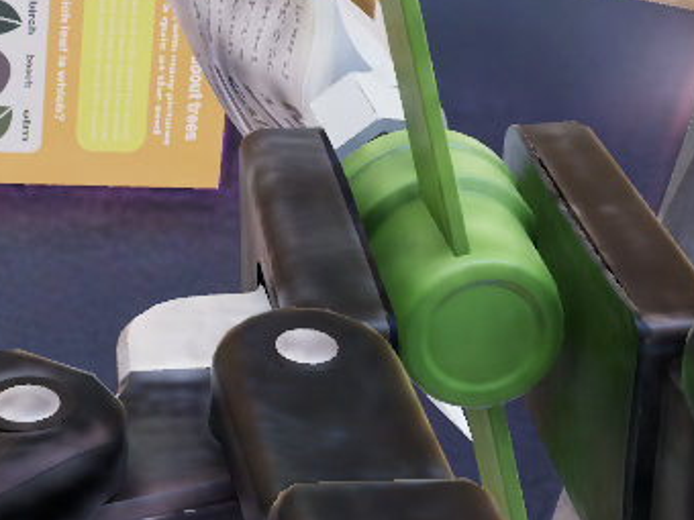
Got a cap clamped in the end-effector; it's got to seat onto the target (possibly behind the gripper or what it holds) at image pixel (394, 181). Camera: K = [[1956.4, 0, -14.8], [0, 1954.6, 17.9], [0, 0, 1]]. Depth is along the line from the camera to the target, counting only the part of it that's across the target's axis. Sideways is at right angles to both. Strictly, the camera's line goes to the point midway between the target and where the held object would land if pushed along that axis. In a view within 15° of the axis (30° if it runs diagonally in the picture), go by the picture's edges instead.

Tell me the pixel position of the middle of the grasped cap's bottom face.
(413, 223)

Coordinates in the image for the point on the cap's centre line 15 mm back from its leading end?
(466, 306)

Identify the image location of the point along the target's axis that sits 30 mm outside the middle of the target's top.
(484, 335)

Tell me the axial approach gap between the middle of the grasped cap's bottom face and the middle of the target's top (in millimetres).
8.1

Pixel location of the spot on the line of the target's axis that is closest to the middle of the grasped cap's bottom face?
(416, 217)

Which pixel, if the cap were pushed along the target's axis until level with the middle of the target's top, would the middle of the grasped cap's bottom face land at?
(392, 186)

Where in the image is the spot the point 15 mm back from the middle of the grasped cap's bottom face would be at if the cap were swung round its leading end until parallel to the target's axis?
(458, 301)

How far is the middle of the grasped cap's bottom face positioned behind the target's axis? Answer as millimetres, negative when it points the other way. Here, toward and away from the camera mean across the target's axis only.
+0.4

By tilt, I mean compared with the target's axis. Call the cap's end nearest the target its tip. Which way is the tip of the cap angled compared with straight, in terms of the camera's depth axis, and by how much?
Toward the camera, 3°

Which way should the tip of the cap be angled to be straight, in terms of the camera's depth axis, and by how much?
Away from the camera, 3°

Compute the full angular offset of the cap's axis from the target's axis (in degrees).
3
